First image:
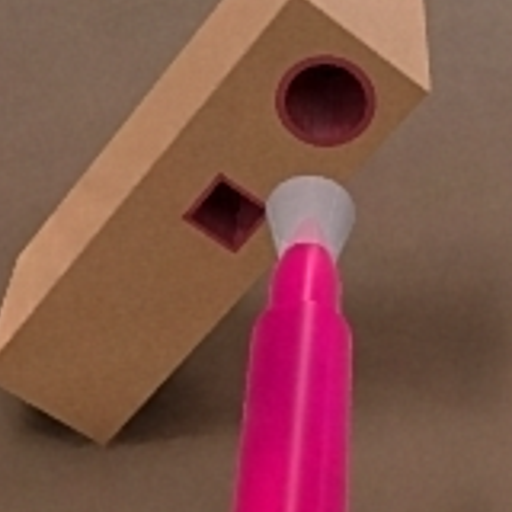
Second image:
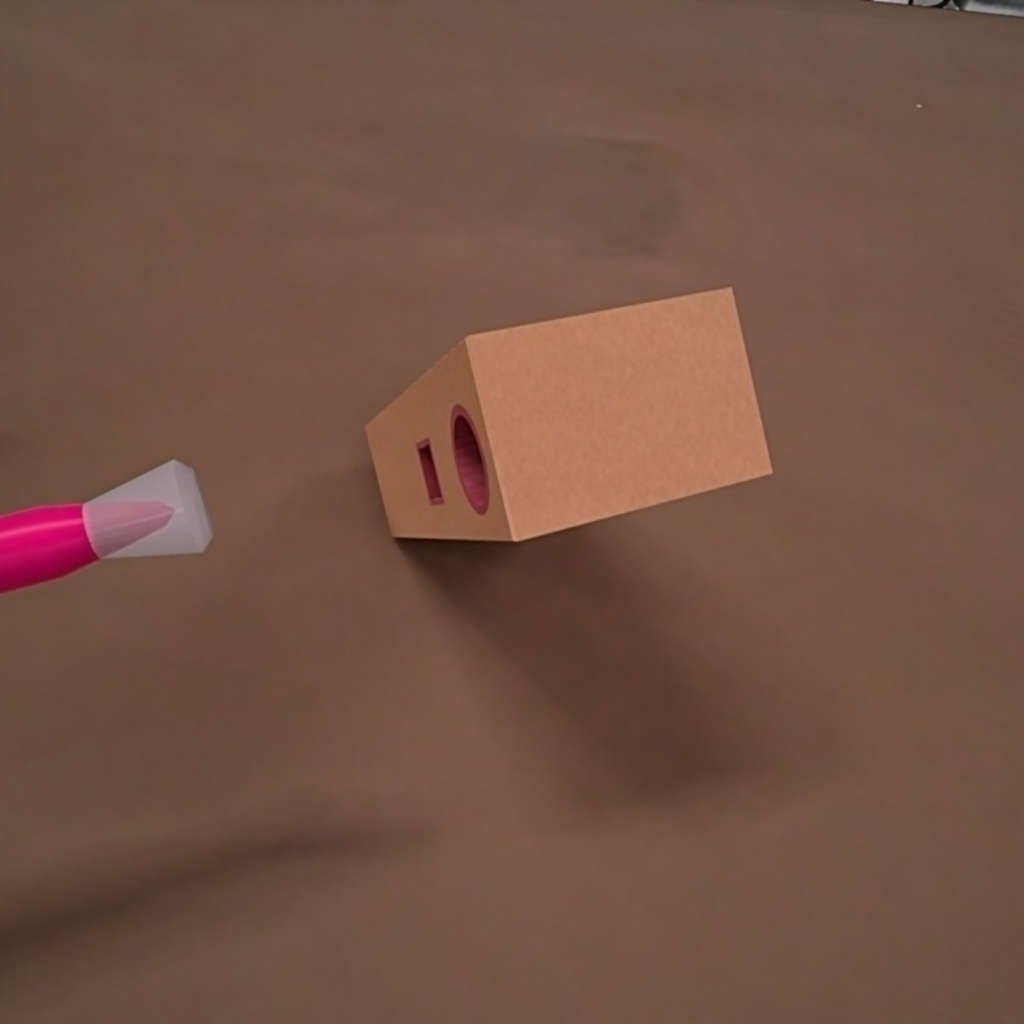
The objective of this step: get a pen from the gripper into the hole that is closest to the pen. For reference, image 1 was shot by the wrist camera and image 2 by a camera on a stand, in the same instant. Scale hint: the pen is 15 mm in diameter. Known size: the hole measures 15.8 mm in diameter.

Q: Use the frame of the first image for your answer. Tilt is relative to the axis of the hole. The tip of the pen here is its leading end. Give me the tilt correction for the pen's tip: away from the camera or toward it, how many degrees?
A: Away from the camera, 4°
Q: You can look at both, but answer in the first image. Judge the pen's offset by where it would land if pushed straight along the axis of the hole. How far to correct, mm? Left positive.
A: -1.7 mm
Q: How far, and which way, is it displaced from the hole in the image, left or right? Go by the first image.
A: 1.7 mm left
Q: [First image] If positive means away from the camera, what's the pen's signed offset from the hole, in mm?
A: -2.4 mm
